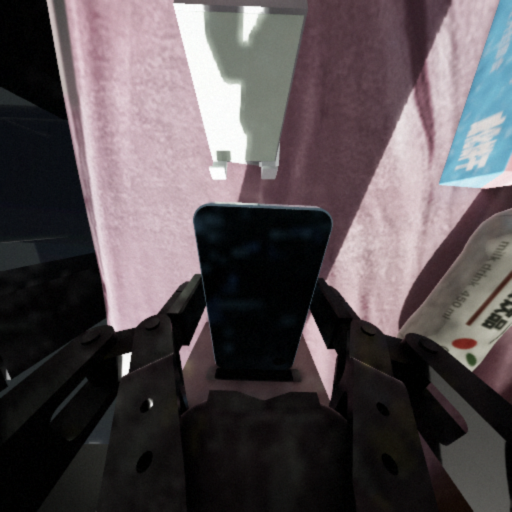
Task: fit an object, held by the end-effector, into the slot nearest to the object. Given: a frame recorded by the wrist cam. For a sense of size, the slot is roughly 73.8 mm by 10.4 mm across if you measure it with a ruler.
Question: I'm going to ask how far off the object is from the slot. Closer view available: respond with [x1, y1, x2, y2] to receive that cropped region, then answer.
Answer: [160, 230, 400, 470]
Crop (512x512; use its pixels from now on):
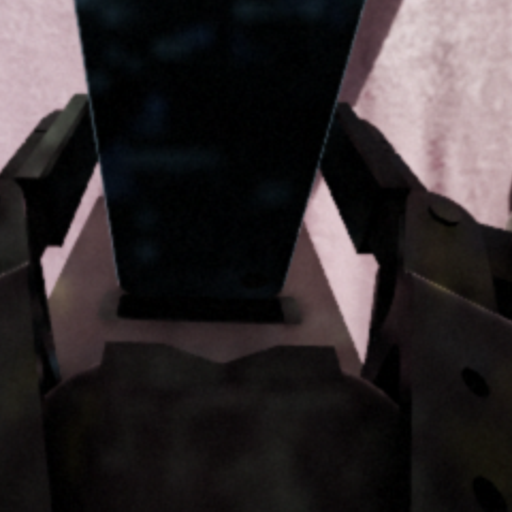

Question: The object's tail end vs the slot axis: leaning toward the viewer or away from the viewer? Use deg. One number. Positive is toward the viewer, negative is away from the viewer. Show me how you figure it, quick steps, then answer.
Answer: Leading end at [200, 288]
50 mm back along its center line: [205, 215]
If it were straight, that would be at [205, 191]
The difference has a component of 20.9 px toward the viewer
At about 1.75 px/mm, that's 20.9 / 1.75 = 11.9 mm
Its tail end leans asin(11.9 / 50) = 14° that way, so its leading end points away from the viewer
=> 14

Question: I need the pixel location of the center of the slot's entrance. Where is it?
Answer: [200, 307]

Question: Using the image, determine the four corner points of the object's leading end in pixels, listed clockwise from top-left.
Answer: [134, 276], [267, 280], [270, 300], [130, 296]

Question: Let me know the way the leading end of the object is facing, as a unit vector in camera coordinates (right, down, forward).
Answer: [-0.04, 0.89, 0.46]

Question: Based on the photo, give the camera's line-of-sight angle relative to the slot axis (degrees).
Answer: 38

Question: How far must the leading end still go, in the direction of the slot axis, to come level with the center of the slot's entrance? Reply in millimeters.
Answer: 8.2 mm

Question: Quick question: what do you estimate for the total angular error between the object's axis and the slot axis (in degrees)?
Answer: 14
